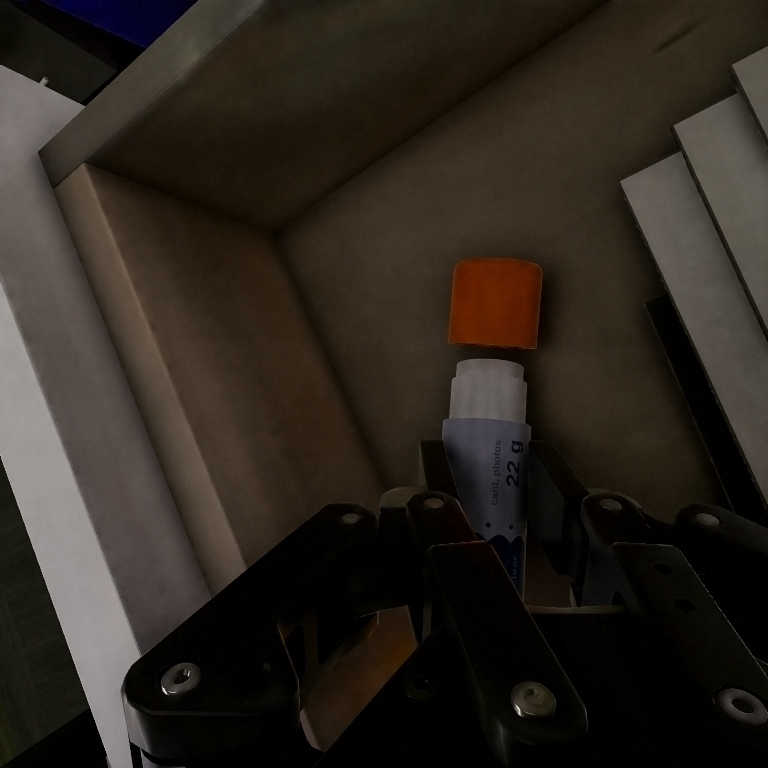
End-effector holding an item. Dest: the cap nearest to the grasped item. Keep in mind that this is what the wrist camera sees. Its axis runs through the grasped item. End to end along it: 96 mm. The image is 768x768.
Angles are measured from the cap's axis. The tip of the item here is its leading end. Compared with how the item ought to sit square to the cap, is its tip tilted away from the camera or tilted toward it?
Away from the camera

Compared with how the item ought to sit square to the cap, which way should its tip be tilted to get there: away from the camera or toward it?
Toward it
